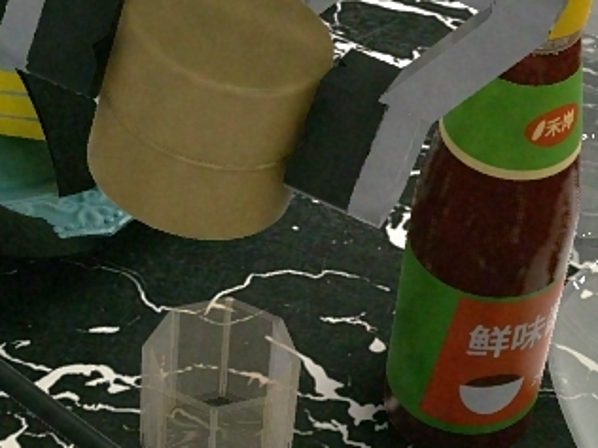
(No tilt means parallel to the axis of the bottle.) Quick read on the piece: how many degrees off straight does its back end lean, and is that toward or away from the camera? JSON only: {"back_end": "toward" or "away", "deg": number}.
{"back_end": "away", "deg": 5.1}
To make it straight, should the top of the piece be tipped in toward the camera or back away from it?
It should be tipped 5.1 degrees in toward the camera.
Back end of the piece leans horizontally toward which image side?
Right
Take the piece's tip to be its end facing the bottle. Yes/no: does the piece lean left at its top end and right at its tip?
no
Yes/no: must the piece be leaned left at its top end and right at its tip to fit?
yes
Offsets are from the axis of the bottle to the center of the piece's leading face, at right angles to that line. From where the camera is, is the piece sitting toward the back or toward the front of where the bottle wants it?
back
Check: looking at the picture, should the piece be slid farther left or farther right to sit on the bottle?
Farther right
